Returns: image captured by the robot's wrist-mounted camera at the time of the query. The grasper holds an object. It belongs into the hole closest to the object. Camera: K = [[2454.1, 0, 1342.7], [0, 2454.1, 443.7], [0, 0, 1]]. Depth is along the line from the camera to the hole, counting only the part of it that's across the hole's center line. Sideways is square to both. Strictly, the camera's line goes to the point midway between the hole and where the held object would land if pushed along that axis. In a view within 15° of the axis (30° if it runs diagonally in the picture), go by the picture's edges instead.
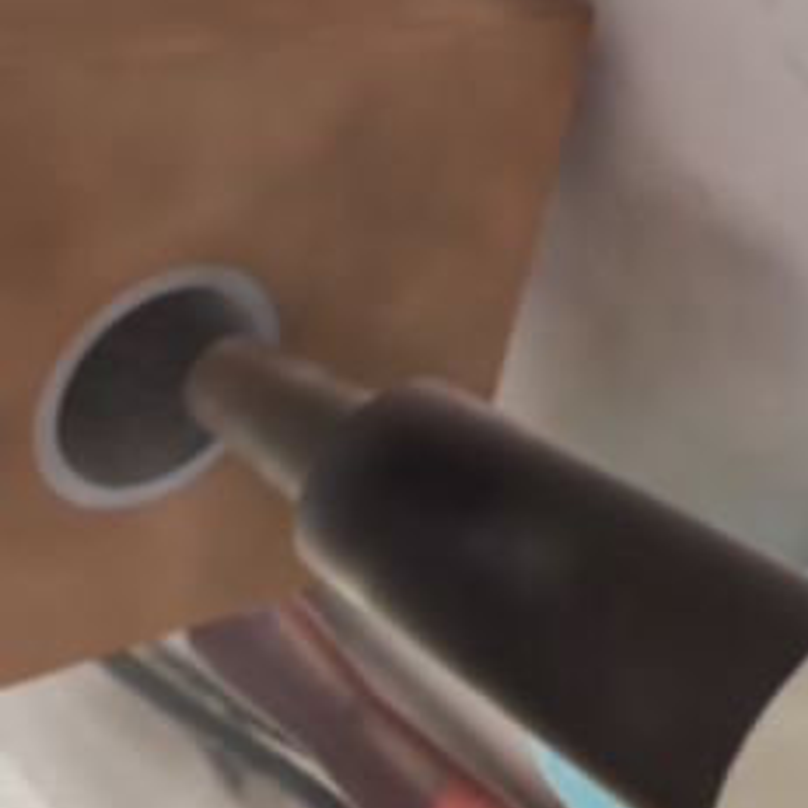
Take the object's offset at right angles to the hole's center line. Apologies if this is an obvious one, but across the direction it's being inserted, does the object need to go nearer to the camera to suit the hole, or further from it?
further
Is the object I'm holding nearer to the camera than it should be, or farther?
It's nearer than it should be.
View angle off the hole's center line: 51°
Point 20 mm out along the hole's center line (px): [390, 553]
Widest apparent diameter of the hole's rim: 240 px
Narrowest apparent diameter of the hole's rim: 155 px
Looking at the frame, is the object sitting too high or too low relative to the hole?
Too high
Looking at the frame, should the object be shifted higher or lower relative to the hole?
Lower
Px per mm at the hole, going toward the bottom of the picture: 17.0
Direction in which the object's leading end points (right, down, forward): [-0.84, -0.46, 0.27]
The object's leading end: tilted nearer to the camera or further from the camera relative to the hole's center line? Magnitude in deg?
Nearer, 1°
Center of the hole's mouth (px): [161, 388]
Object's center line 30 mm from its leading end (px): [606, 618]
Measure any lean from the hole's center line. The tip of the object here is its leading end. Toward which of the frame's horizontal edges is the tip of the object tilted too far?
Toward the bottom edge
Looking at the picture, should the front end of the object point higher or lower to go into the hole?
higher
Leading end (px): [225, 377]
